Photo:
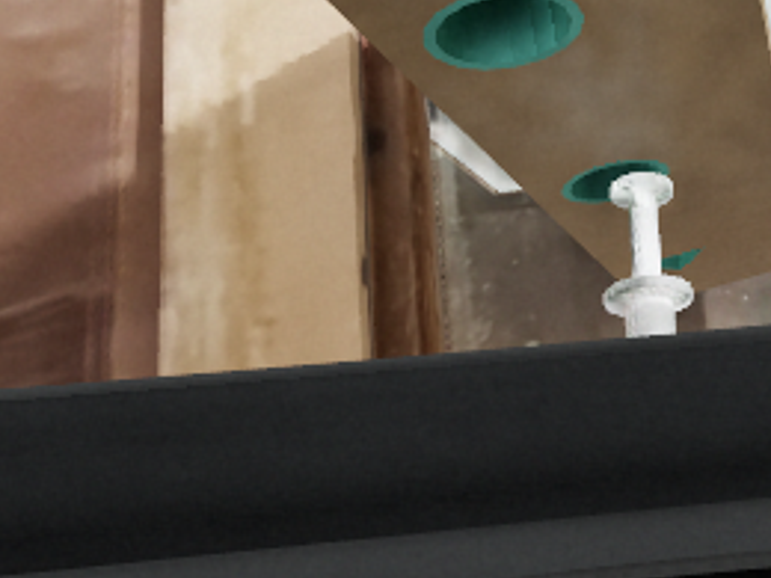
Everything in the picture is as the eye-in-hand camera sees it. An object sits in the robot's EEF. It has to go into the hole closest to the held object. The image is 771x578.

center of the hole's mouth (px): (616, 182)
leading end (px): (641, 187)
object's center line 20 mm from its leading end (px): (649, 310)
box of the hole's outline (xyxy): [570, 162, 660, 200]
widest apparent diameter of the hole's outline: 92 px
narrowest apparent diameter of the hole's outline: 32 px
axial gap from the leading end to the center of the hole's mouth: 1.9 mm
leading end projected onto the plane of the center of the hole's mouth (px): (639, 176)
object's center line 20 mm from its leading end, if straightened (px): (667, 312)
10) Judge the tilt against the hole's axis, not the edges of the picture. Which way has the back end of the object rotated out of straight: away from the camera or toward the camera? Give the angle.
Toward the camera, 8°
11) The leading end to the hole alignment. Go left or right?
left
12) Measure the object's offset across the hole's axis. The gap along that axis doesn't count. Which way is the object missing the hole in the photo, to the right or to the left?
It's missing it to the right.
